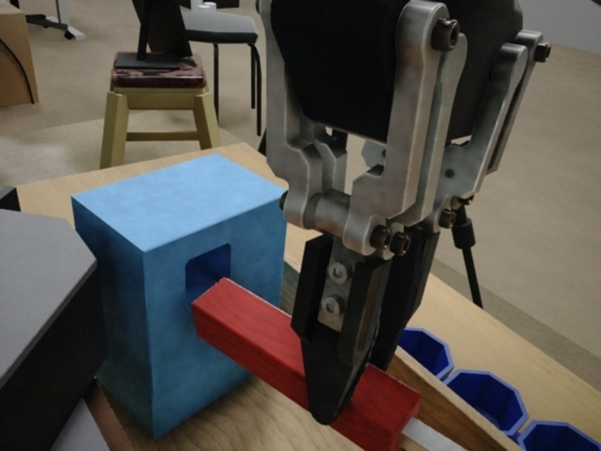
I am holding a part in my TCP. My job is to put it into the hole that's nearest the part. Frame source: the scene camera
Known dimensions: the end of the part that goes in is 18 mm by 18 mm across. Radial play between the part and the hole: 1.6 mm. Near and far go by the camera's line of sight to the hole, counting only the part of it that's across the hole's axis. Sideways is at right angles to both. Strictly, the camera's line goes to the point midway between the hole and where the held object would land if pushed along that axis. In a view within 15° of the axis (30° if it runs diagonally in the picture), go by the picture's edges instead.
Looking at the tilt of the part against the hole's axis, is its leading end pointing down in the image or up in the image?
down
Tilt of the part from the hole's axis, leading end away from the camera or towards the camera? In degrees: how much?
4.6 deg towards
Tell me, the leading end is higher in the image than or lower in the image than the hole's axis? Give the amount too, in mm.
8.6 mm lower
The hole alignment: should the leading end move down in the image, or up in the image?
up
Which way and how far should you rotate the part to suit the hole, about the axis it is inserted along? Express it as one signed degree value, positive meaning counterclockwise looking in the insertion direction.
-10.9°
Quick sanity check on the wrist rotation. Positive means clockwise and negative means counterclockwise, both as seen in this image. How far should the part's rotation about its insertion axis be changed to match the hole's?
10.9°
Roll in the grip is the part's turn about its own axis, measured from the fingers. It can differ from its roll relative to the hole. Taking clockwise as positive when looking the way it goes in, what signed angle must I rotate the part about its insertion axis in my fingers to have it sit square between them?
20.6°
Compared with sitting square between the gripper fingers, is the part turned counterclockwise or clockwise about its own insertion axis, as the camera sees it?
Counterclockwise
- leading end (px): [209, 304]
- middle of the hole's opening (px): [208, 274]
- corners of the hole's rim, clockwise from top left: [185, 261], [231, 241], [229, 286], [185, 308]
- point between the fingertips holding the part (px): [338, 407]
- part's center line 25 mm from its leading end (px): [260, 337]
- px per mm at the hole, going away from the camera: 1.7
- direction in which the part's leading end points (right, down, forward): [-0.79, -0.39, 0.47]
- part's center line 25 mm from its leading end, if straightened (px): [255, 340]
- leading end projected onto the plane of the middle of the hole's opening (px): [198, 296]
